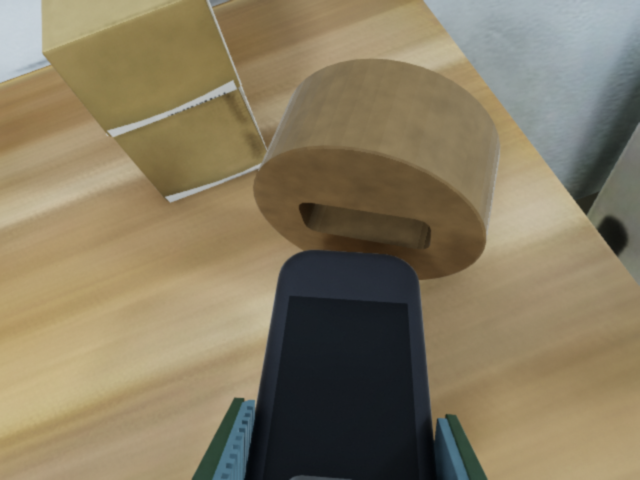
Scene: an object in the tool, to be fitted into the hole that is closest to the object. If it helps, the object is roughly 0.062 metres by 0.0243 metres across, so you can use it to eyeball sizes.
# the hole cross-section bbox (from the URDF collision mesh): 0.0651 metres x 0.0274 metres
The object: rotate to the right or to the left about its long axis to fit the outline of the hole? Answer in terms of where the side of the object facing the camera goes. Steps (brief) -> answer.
Across its leading end, its midline runs from (302,260) to (395,266)
Matched to the hole, that would run from (303,264) to (395,261)
So it's rolled about 8° to the right
Final answer: left

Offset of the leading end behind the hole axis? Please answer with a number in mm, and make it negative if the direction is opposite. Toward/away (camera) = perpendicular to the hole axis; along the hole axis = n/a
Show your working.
Leading end at (348,263), hole at (363,226)
Gap along the axis ≈ 21.3 mm
Pushed straight in, it lands at (360,225)
Its miss has a component of 0.2 px away from the viewer
Scale that way ≈ 1.01 px/mm
Offset = 0.2 / 1.01 = 0.2 mm
Final answer: 0.2

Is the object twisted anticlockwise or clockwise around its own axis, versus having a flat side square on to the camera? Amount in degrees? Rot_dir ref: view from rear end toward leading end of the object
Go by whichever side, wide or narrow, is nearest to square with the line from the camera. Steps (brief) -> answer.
Across its leading end, its midline runs from (302,260) to (395,266)
Square to the camera, that would run from (302,261) to (395,265)
So it's rolled about 2° clockwise
Final answer: 2 degrees clockwise

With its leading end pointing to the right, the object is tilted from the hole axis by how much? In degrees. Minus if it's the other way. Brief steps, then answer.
Leading end at (348,263)
50 mm back along its center line: (344,359)
If it were straight, that would be at (317,366)
The difference has a component of 23.4 px to the right
At about 2.46 px/mm, that's 23.4 / 2.46 = 9.5 mm
Its rear end leans asin(9.5 / 50) = 11° that way, so its leading end points to the left
Final answer: -11

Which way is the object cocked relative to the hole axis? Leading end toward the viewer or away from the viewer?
away

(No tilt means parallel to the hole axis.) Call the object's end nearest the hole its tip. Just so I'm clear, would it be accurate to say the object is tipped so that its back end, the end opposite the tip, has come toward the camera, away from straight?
Yes

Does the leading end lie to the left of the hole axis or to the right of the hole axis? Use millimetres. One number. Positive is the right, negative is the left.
-1.5

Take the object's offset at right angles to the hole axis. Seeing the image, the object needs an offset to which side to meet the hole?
The right

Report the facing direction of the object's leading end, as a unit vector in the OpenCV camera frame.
[0.07, -0.72, 0.69]

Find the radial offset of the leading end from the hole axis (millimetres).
1.5
